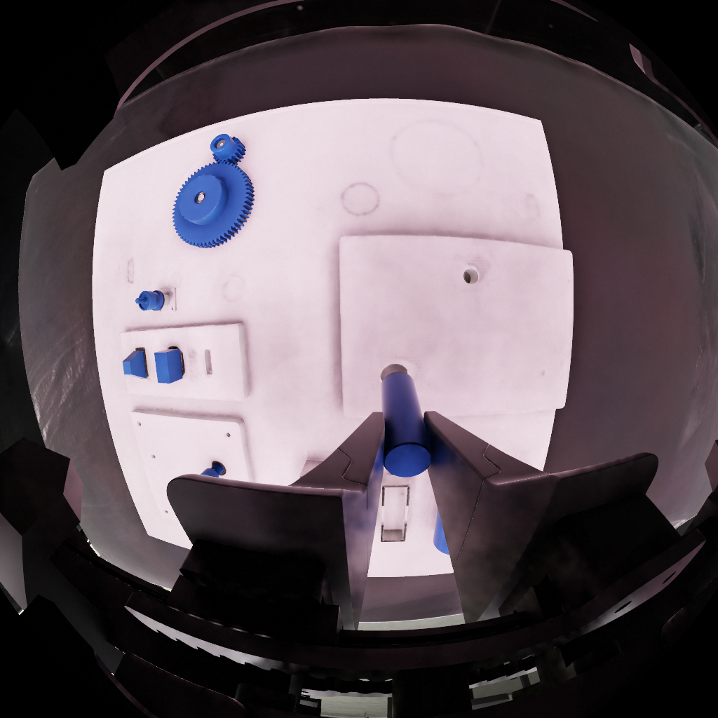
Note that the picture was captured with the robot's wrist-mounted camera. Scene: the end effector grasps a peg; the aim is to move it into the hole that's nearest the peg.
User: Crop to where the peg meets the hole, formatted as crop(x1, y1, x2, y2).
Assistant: crop(290, 340, 440, 490)
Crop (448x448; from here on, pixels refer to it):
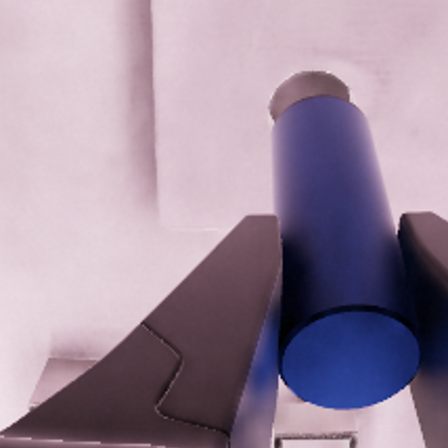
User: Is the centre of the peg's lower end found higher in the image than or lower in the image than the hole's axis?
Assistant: higher
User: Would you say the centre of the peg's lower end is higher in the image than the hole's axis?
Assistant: yes
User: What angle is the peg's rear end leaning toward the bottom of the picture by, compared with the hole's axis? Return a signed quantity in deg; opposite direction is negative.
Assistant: +14
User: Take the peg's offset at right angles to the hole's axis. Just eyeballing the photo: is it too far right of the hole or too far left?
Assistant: It's too far left.
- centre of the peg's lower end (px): [321, 139]
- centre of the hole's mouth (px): [312, 114]
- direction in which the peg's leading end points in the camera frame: [0.05, -0.40, 0.91]
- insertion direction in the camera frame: [0.05, -0.17, 0.98]
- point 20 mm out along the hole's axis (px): [320, 141]
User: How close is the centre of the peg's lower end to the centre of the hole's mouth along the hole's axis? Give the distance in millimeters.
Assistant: Unclear from nearly end-on: about 22 to 40 mm. A side view would help.
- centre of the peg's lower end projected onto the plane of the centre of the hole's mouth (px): [308, 95]
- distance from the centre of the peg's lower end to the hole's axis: 4 mm
